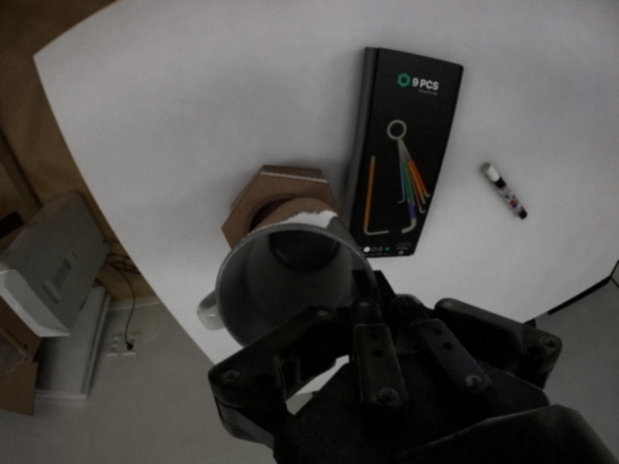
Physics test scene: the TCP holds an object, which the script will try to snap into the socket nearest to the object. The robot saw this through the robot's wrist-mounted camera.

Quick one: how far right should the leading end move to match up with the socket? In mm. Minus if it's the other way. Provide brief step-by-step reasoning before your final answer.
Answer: Leading end at (304, 235), socket at (286, 236)
Gap along the axis ≈ 14.5 mm
Pushed straight in, it lands at (304, 231)
Its miss has a component of 18.0 px right
Scale that way ≈ 1.05 px/mm
Offset = 18.0 / 1.05 = 17.1 mm
Answer: -17.1

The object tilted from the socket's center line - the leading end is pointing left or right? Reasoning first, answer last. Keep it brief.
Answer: Leading end at (304, 235)
50 mm back along its center line: (302, 254)
If it were straight, that would be at (306, 254)
The difference has a component of 4.2 px left
At about 1.35 px/mm, that's 4.2 / 1.35 = 3.1 mm
Its tail end leans asin(3.1 / 50) = 4° that way, so its leading end points right
Answer: Right

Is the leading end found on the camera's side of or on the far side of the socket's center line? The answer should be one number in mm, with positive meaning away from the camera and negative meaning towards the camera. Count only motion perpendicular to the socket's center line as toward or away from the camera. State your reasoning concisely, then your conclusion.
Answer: Leading end at (304, 235), socket at (286, 236)
Gap along the axis ≈ 14.5 mm
Pushed straight in, it lands at (304, 231)
Its miss has a component of 5.2 px towards the camera
Scale that way ≈ 1.01 px/mm
Offset = 5.2 / 1.01 = 5.1 mm
Answer: -5.1

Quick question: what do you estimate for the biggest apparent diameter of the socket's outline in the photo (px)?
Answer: 76 px

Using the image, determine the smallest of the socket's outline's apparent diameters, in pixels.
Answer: 73 px

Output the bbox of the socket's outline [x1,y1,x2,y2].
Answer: [248, 198, 324, 271]

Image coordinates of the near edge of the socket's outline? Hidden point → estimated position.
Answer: (287, 198)

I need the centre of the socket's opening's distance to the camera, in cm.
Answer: 28.6 cm

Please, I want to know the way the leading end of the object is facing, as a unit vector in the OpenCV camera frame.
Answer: [0.02, -0.26, 0.96]
